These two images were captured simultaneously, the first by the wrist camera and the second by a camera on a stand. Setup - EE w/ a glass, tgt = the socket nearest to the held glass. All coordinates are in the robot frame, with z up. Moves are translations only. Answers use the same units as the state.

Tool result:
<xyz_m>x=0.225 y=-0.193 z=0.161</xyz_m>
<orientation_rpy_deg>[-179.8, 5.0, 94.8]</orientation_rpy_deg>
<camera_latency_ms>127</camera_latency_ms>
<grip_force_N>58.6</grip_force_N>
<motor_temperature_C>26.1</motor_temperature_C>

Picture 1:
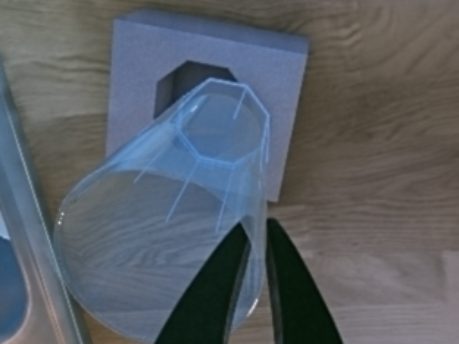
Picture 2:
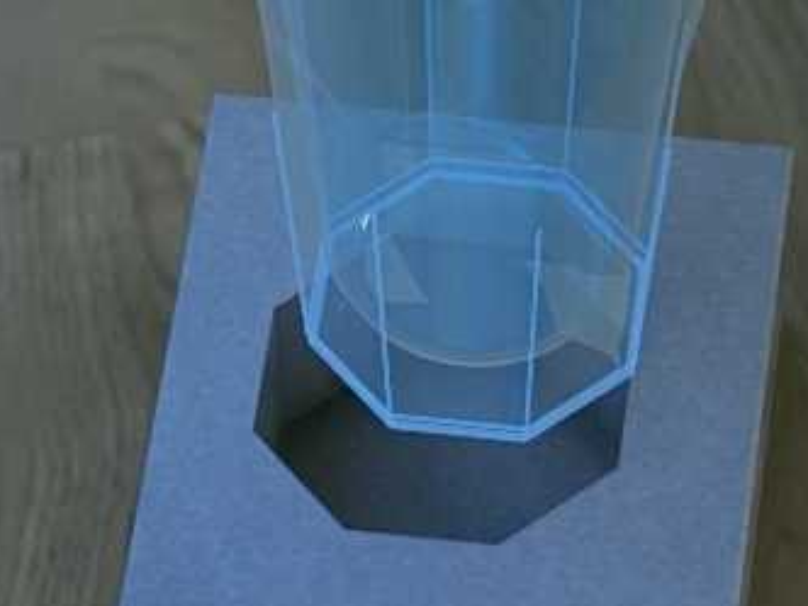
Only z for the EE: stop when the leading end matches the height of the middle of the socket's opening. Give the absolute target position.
x=0.225 y=-0.193 z=0.158
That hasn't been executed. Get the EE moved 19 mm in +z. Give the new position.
x=0.225 y=-0.193 z=0.180
